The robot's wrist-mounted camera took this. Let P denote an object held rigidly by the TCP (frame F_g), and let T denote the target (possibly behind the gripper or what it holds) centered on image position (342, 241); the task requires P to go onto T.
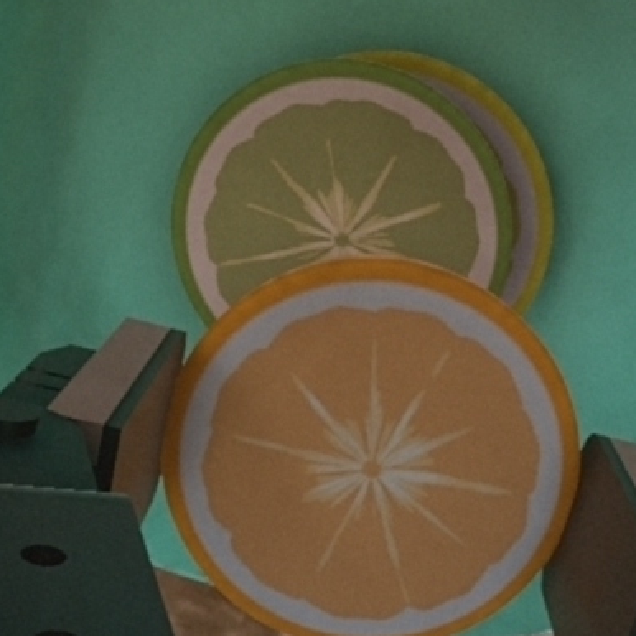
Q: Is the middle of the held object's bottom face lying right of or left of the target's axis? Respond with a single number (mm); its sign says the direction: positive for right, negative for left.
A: +7.0
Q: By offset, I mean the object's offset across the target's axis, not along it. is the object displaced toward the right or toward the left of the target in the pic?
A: toward the right
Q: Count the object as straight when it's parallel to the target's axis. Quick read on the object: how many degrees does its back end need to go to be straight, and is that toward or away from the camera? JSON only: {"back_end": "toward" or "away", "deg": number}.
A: {"back_end": "away", "deg": 5.5}
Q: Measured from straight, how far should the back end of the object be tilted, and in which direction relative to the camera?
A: 5.5°, away from the camera
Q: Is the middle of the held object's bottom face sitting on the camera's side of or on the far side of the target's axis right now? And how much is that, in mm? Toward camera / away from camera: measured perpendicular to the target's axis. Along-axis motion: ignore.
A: 15.7 mm to the far side
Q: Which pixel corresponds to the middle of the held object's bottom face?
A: x=372, y=446
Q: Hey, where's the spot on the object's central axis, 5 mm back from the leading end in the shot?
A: x=372, y=460
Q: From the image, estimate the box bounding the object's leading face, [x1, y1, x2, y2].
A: [176, 253, 563, 616]
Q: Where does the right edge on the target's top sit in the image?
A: x=511, y=263
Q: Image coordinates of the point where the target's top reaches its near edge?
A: x=360, y=60
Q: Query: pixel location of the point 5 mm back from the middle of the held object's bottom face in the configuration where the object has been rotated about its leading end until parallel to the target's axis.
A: x=371, y=463
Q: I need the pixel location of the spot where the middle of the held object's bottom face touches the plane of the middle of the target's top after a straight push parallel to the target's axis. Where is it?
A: x=378, y=347
